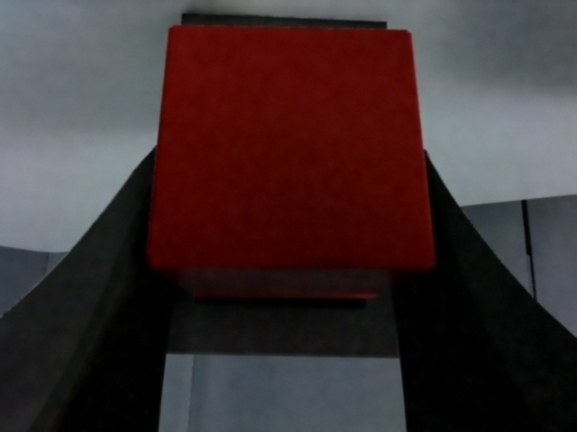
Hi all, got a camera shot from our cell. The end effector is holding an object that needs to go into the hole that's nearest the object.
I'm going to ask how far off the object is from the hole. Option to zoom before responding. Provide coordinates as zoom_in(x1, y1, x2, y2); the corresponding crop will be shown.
zoom_in(140, 20, 460, 340)
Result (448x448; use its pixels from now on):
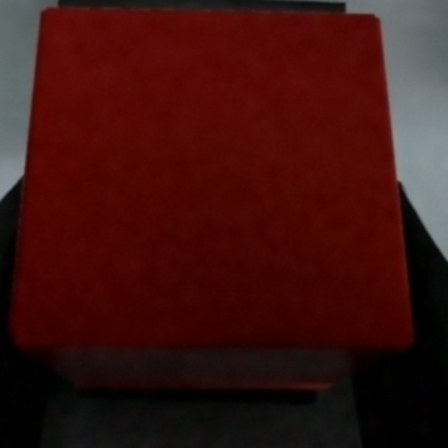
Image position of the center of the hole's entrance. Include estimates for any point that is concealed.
(199, 282)
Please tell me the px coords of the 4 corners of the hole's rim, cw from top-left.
(91, 171), (311, 178), (316, 403), (75, 398)
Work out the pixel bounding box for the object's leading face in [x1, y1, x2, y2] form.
[76, 162, 327, 390]
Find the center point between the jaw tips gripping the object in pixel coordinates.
(207, 224)
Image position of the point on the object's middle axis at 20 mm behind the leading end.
(205, 236)
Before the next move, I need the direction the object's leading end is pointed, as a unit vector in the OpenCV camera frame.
[-0.03, 0.30, 0.95]
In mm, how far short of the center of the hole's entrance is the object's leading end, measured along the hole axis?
Hard to tell when looking along the axis: probably 1 to 15 mm. A look from the side would settle it.
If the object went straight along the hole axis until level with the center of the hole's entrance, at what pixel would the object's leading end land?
(202, 279)
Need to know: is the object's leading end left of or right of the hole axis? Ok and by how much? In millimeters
0.6 mm right
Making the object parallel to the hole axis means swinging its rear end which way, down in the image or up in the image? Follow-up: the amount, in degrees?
4 deg down
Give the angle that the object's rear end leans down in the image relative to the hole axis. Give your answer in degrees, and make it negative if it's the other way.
-4
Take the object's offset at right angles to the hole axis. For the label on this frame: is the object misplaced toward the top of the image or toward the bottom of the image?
Top
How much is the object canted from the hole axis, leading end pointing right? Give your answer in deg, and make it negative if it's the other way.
0
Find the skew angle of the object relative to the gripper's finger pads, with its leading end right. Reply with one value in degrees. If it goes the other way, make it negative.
0
